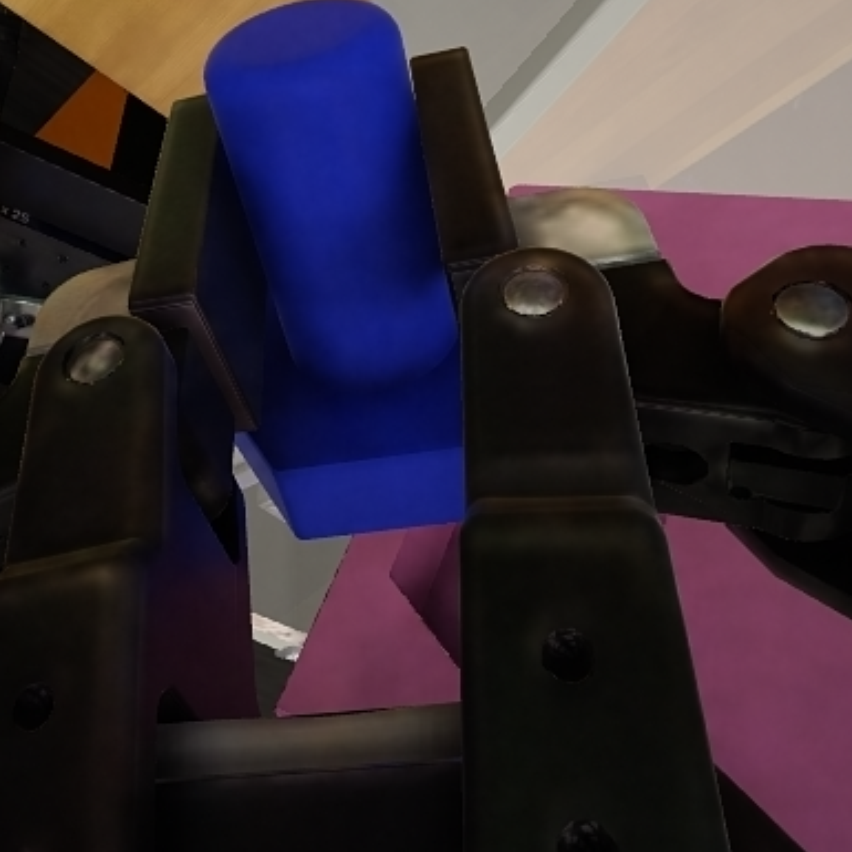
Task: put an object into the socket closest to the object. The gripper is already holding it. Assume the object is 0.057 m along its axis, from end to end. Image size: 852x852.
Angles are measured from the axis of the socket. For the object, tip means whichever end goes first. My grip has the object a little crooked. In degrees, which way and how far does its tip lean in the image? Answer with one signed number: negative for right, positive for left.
12°
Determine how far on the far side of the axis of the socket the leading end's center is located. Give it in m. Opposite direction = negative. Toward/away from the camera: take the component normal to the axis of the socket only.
-0.0051
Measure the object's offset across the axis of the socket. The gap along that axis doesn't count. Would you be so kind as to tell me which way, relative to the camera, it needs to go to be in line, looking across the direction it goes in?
Away from the camera
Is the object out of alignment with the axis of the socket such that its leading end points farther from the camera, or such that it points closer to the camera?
Closer
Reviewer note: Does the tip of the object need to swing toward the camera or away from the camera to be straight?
The tip needs to swing 4° away from the camera.
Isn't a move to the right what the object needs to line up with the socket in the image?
Yes
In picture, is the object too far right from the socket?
No
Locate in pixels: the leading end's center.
x=391, y=399
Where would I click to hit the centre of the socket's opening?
x=522, y=546
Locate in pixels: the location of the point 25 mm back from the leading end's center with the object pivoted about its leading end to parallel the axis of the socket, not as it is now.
x=321, y=285
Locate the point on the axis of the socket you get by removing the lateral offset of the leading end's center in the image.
x=413, y=353
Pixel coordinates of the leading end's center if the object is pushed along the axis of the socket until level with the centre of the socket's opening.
x=507, y=587
